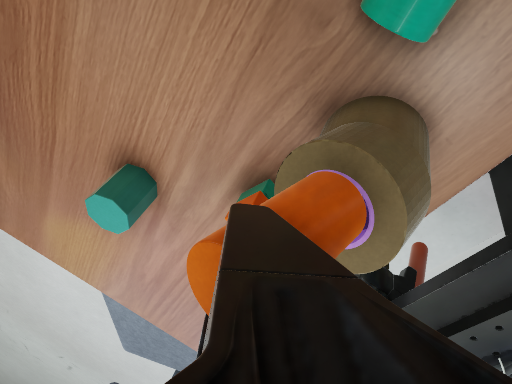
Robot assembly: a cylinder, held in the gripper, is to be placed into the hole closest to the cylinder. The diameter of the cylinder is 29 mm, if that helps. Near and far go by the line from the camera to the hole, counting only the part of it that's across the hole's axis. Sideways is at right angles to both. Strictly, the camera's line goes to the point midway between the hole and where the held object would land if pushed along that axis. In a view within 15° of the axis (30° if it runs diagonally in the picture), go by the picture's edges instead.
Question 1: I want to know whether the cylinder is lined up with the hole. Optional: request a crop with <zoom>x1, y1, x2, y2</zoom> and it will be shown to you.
<zoom>280, 70, 510, 300</zoom>
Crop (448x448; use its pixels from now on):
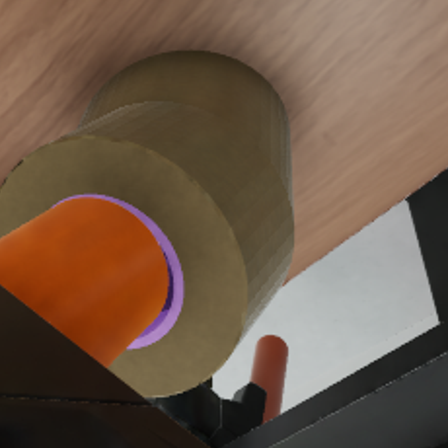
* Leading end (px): (98,267)
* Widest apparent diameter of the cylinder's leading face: 151 px
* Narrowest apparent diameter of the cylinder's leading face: 121 px
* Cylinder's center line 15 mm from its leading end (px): (58,297)
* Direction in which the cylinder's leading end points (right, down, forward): [0.62, -0.34, 0.71]
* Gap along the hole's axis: 18.9 mm
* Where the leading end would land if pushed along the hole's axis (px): (140,233)
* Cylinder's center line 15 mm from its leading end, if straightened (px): (59,298)
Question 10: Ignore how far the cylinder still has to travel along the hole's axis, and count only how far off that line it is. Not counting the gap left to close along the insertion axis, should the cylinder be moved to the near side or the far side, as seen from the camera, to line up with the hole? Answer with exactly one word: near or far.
far
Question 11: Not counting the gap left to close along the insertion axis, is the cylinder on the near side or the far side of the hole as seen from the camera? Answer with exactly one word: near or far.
near
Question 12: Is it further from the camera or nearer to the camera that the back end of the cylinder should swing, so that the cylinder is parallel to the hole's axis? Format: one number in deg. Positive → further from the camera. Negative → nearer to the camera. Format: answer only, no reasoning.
0
